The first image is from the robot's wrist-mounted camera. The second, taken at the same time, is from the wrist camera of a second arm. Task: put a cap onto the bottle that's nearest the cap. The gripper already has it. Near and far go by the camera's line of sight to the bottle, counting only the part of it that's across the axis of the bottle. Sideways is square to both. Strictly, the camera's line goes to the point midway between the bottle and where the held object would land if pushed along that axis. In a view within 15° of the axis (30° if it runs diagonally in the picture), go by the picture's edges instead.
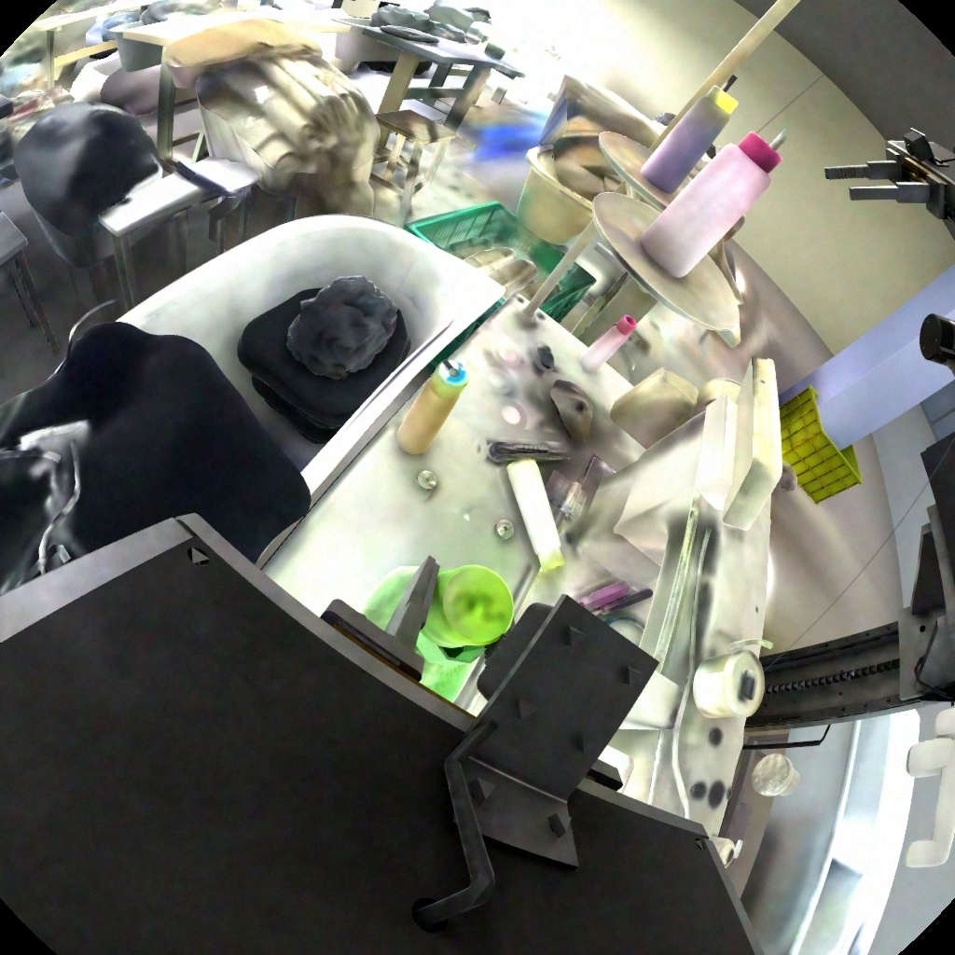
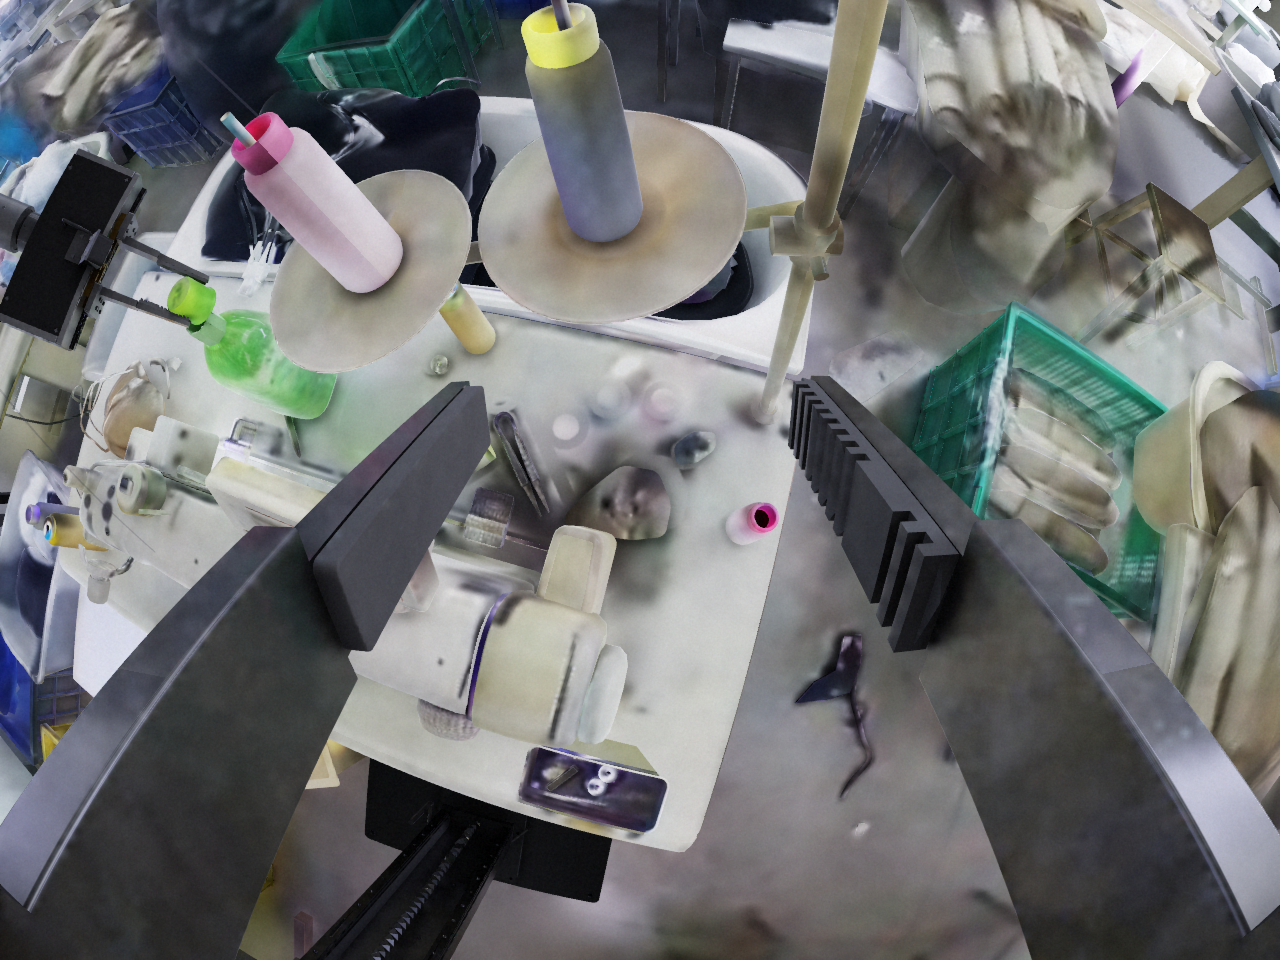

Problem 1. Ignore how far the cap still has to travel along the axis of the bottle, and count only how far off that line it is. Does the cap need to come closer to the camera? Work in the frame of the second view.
No.

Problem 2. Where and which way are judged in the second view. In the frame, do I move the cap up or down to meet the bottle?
down

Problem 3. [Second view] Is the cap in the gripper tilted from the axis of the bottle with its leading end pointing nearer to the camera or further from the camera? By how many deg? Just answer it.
Nearer, 1°

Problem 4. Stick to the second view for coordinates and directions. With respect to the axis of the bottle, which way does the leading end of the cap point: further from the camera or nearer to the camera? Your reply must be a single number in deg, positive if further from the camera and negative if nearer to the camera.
-1

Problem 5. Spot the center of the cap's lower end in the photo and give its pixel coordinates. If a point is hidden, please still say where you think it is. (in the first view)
[449, 608]

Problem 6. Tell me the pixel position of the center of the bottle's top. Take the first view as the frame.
[463, 632]

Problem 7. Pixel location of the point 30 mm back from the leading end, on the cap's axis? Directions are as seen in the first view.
[474, 599]

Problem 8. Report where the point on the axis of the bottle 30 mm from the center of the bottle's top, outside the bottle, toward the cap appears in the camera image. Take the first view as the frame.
[490, 625]

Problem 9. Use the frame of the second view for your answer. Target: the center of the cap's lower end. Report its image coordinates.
[203, 306]

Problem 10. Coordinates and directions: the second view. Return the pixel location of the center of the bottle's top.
[196, 319]

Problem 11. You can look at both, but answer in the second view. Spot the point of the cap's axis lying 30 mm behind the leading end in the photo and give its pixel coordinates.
[182, 293]

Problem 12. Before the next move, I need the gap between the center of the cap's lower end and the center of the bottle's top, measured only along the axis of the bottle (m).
0.0032 m

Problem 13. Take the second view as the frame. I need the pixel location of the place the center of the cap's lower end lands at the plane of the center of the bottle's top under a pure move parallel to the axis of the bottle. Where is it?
[205, 307]

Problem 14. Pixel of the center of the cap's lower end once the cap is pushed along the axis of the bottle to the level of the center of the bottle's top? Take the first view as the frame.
[446, 609]
